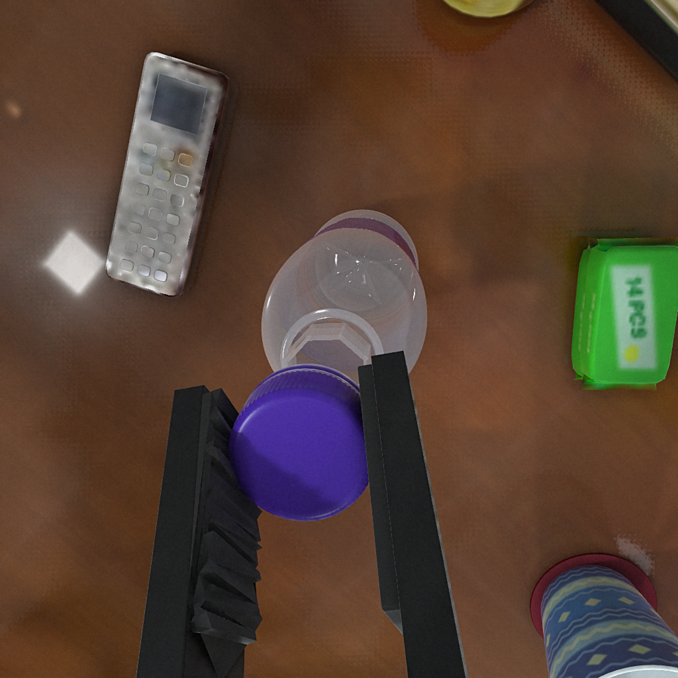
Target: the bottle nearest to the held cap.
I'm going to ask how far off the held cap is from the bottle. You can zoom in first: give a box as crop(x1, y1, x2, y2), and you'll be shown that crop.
crop(170, 300, 440, 570)
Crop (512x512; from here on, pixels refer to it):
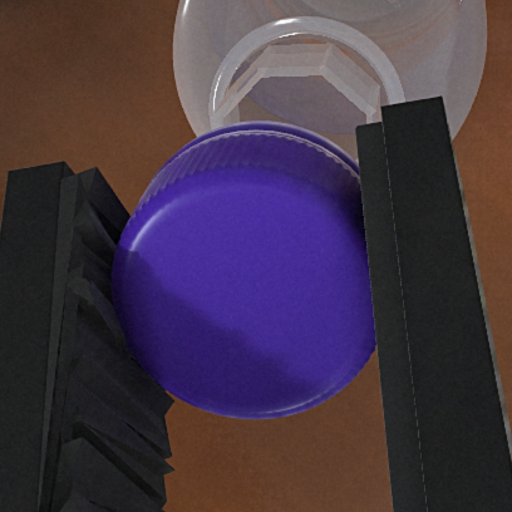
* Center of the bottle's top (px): (295, 145)
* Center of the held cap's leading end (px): (264, 237)
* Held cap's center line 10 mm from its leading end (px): (254, 275)
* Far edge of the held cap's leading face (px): (230, 343)
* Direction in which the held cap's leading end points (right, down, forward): [0.07, -0.28, 0.96]
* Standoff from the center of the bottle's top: 27.5 mm
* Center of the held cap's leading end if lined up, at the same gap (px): (271, 221)
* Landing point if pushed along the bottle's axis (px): (290, 160)
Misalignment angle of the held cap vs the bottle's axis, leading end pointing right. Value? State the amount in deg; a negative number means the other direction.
-0.7
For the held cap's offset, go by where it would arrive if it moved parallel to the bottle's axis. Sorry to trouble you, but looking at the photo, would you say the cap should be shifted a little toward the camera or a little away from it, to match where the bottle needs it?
toward
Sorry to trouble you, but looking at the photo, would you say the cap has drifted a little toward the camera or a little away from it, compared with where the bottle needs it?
away
